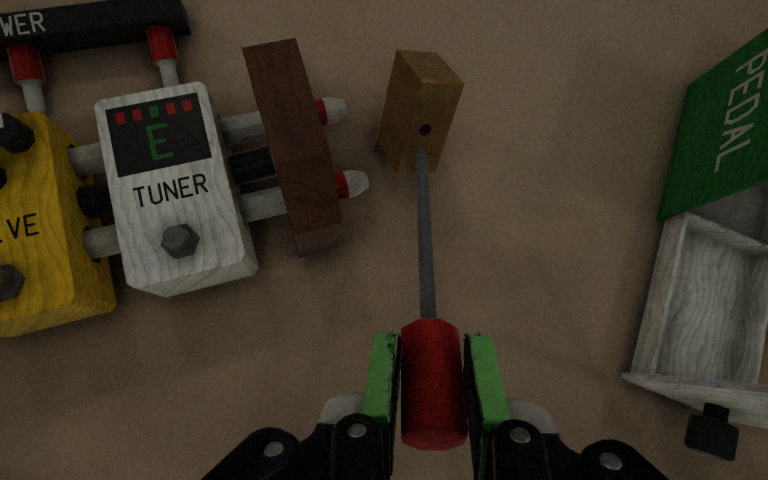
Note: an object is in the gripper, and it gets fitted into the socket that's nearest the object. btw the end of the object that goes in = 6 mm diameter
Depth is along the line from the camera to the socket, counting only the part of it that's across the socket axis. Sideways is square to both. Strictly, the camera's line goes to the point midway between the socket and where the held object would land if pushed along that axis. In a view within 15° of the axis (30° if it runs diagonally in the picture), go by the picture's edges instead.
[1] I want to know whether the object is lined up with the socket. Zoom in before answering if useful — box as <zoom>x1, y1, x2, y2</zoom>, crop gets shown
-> <zoom>390, 100, 490, 200</zoom>
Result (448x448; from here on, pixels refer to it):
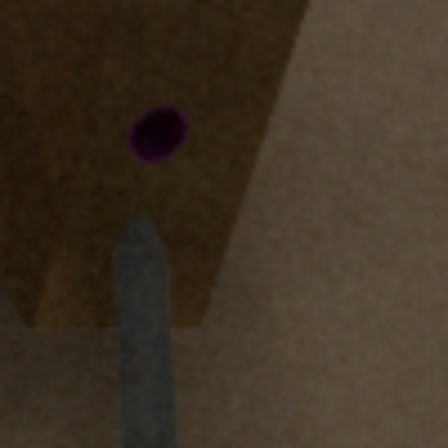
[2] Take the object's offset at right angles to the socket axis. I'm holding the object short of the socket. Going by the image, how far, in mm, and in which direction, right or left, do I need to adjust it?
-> 7.2 mm, right
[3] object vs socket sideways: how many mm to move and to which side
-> 7.2 mm, right
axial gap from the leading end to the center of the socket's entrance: 8.9 mm
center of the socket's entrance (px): [158, 134]
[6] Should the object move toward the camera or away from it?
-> toward
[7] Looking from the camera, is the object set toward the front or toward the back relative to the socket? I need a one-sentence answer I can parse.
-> It is set toward the back.
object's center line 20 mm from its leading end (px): [143, 335]
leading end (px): [138, 221]
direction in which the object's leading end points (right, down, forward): [0.03, -0.74, 0.67]
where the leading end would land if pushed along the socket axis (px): [111, 178]
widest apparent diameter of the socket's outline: 61 px
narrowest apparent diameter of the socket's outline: 46 px
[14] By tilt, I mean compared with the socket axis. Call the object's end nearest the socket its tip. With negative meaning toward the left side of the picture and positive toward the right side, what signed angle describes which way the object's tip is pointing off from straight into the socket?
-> +17.5°
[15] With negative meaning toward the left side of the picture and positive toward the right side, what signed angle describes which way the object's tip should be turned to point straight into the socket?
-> -17.5°
